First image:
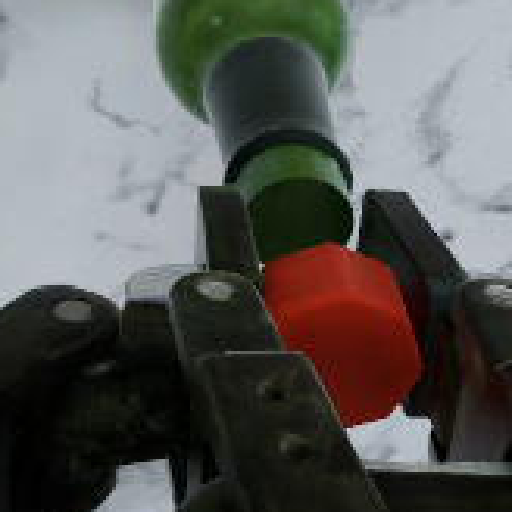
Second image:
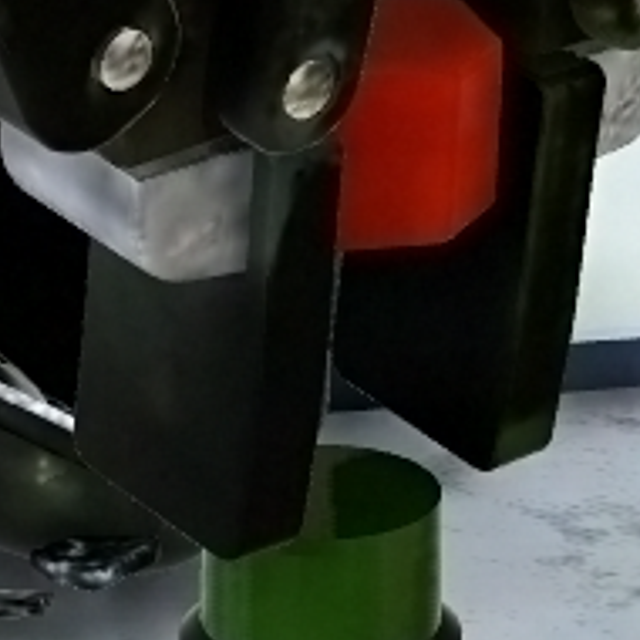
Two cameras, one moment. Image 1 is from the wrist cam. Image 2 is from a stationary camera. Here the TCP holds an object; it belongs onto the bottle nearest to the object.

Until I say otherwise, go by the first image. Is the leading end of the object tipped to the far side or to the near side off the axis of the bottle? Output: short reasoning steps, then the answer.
Leading end at (319, 312)
10 mm back along its center line: (332, 351)
If it were straight, that would be at (330, 356)
The difference has a component of 5.0 px to the near side
At about 5.27 px/mm, that's 5.0 / 5.27 = 0.9 mm
Its back end leans asin(0.9 / 10) = 5° that way, so its leading end points to the far side
=> Far side

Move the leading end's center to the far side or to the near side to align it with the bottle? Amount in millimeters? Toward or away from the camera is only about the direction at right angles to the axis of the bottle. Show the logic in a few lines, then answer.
The first image: leading end at (319, 312), bottle at (296, 226)
The second image: leading end at (342, 190), bottle at (322, 490)
Let g be the gap along the axis, d the offset away from the first image's camera, and s the offset to the right in the first image
s ≈ 0.3 mm
In the first image it looks 13.6 mm out along the axis: 0.57 g + 0.82 d = 13.6
In the second image it looks 24.3 mm out along the axis: 0.92 g + 0.2 d - 0.34 s = 24.3
Solving: g = 27.0 mm, d = -2.2 mm
=> 2.2 mm to the far side
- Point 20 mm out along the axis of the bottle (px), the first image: (313, 295)
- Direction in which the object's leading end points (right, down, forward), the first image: [0.07, -0.45, 0.89]
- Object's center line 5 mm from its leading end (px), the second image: (346, 133)
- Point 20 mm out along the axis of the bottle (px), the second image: (321, 266)
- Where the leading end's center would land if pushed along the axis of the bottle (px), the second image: (342, 496)
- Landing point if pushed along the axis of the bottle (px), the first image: (295, 216)
